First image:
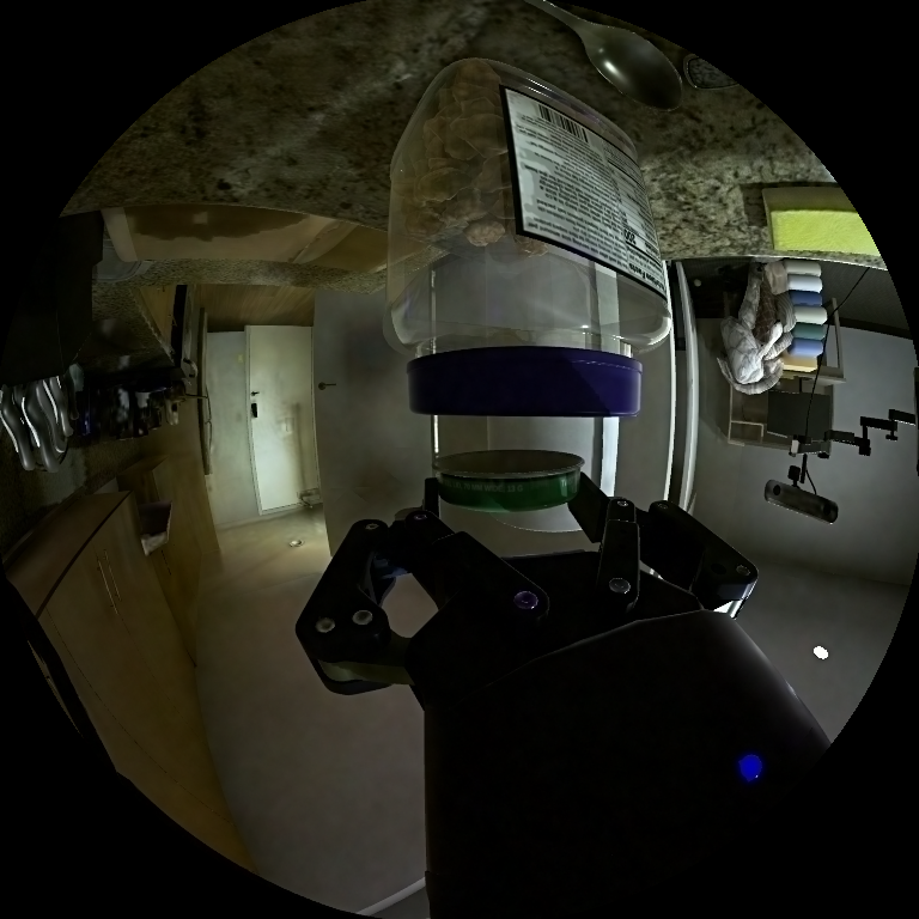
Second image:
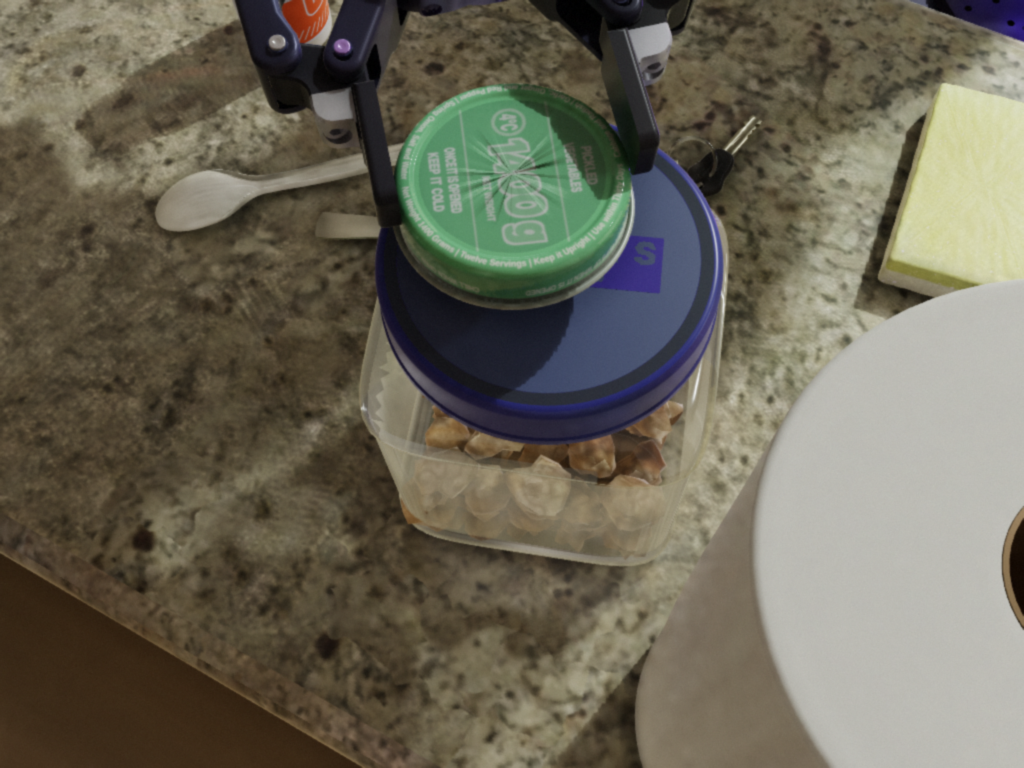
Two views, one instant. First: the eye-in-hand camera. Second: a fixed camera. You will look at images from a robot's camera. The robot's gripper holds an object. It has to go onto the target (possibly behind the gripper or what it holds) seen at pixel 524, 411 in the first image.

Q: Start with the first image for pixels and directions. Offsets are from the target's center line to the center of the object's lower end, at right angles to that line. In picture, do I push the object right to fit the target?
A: Yes

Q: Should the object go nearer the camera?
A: No

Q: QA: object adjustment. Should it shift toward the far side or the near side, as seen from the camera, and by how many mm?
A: Far side, 8.0 mm

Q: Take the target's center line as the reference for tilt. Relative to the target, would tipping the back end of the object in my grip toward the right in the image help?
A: No

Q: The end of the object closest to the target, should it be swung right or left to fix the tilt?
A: It should be swung right.

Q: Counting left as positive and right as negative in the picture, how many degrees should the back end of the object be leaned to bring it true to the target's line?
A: 1.8°
